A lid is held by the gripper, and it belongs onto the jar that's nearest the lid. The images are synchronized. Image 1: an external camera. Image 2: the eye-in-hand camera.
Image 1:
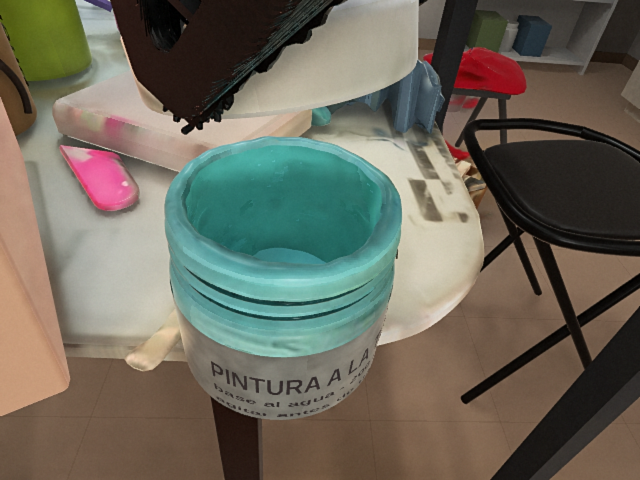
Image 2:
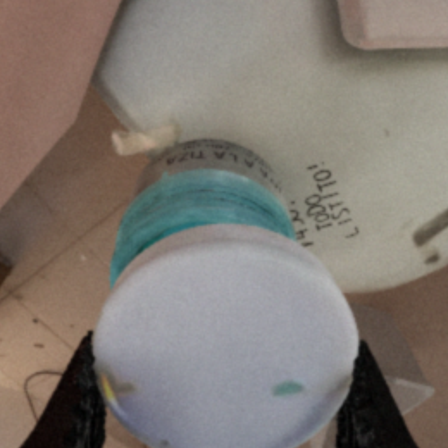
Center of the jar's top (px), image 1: (287, 190)
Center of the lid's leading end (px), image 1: (279, 71)
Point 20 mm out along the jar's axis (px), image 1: (289, 126)
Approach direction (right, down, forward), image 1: [-0.08, 0.75, 0.66]
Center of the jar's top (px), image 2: (205, 299)
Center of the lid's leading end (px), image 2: (224, 341)
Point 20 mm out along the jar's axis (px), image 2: (204, 338)
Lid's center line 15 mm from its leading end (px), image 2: (225, 370)
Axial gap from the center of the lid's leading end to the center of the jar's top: 30.1 mm
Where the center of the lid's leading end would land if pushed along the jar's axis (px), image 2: (223, 279)
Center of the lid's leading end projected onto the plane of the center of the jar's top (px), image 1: (278, 172)
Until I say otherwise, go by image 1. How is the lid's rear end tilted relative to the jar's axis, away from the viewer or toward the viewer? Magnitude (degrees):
Away, 8°
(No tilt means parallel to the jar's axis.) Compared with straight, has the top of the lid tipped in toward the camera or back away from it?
It has tipped 8 degrees back away from the camera.
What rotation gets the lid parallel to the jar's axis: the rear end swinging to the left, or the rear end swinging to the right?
Right
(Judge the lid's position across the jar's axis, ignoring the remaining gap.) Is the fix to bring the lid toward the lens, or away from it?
Toward the lens, 9.7 mm.
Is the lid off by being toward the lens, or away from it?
Away from the lens, 9.7 mm.
